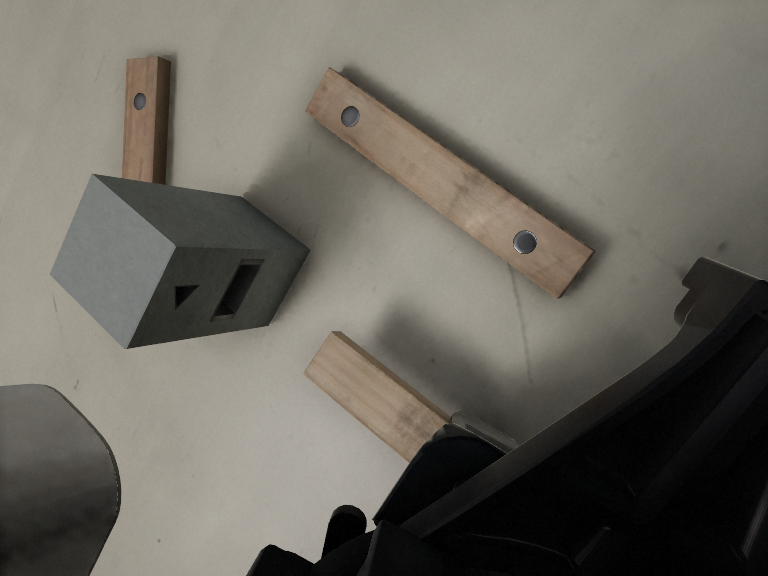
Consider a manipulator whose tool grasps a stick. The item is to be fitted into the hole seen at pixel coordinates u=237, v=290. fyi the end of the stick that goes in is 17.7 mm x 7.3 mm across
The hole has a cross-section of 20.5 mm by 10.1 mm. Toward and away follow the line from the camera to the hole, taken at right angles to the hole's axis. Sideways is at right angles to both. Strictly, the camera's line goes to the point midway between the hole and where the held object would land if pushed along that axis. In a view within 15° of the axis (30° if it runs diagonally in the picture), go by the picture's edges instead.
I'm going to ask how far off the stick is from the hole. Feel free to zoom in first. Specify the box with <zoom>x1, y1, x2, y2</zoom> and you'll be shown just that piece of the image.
<zoom>140, 160, 480, 500</zoom>
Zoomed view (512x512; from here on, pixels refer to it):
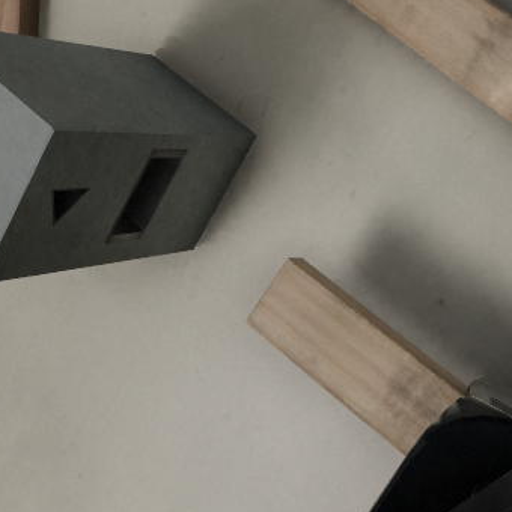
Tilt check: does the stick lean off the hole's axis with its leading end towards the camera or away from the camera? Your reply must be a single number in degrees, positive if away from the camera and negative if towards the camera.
0
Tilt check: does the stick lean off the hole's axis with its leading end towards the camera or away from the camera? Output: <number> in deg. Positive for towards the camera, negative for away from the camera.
0
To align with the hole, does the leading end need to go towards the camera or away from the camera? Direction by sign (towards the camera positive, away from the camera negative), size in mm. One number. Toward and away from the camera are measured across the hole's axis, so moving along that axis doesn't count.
9.9
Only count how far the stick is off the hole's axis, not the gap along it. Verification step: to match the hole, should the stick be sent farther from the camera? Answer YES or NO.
NO
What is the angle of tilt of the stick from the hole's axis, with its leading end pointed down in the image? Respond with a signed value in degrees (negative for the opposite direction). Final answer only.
1
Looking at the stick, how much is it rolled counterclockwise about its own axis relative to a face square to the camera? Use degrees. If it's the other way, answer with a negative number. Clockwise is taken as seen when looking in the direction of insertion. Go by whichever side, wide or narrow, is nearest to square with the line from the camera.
17
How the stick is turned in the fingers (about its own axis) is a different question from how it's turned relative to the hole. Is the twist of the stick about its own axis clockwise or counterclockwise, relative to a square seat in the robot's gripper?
Clockwise
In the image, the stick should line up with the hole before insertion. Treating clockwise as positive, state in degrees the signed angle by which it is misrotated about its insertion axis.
+8°
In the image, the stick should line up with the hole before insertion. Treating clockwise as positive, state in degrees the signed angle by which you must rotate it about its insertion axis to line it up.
-8°
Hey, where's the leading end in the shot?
(272, 289)
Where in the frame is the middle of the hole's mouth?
(146, 196)
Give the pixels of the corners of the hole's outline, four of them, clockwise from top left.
(151, 157), (181, 157), (141, 231), (111, 235)
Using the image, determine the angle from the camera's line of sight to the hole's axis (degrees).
60°
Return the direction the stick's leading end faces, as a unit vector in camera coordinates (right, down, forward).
[-0.77, -0.55, 0.33]
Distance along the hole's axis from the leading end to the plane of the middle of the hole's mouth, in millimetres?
33.1 mm
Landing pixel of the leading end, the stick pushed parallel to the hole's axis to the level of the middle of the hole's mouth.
(169, 202)
